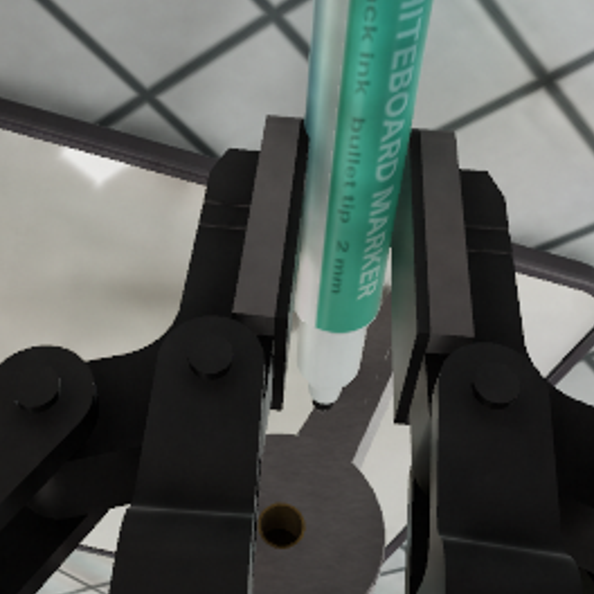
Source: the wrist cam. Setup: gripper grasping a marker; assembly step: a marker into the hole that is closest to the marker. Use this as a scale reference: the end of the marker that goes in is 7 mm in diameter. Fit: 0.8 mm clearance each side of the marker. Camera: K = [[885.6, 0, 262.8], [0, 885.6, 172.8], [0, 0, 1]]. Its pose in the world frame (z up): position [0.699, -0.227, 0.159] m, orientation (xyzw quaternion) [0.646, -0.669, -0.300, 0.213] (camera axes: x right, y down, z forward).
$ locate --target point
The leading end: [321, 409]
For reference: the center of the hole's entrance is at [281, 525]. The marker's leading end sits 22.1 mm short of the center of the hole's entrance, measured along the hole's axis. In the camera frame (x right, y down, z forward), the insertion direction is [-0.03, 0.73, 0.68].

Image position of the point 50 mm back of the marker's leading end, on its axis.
[343, 239]
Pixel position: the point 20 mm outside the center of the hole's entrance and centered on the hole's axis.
[285, 477]
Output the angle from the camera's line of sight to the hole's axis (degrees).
25 degrees
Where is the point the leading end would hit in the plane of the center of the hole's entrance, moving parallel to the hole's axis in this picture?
[314, 465]
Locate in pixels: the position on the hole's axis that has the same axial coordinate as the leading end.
[286, 471]
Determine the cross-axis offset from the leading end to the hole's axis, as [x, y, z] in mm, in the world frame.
[0.6, 5.9, 14.2]
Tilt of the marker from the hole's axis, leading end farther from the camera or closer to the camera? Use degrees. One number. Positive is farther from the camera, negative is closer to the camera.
0
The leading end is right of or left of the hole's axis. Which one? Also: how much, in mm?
right, 5 mm
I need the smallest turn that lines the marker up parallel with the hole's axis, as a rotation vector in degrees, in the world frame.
[0, 0, 0]
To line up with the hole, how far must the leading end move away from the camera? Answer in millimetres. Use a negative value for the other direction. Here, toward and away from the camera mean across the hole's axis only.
-14
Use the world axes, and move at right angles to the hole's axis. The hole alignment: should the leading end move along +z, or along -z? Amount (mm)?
+z, 14 mm
